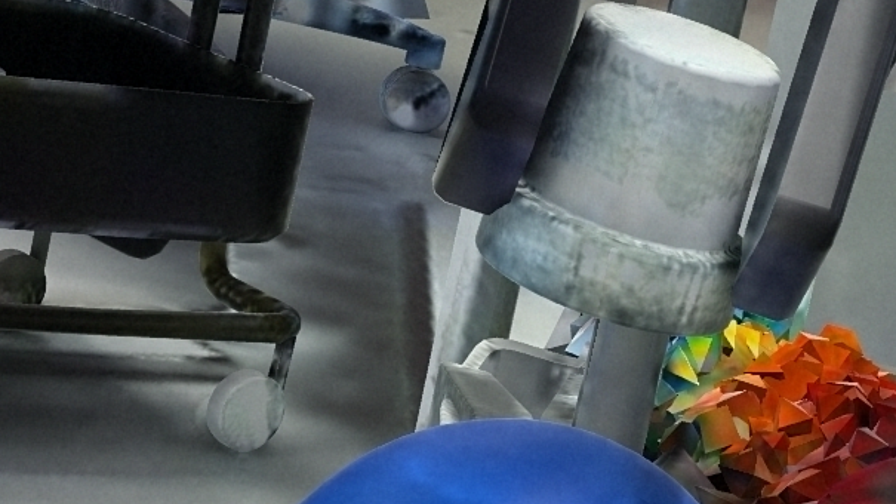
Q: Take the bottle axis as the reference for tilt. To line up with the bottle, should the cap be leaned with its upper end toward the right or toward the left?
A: Its upper end should be leaned toward the left.

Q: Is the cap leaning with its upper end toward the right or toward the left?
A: Its upper end is leaning toward the right.

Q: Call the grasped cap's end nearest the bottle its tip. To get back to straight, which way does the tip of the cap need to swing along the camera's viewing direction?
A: Toward the camera

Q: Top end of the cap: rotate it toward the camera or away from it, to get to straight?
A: Away

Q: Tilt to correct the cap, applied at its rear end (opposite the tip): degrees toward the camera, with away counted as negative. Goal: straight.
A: -5°

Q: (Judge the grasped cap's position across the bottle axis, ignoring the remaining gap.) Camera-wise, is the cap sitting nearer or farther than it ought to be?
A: nearer

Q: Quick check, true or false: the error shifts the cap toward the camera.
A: True

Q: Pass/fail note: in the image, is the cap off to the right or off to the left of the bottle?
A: Off to the right

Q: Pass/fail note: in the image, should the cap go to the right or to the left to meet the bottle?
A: To the left
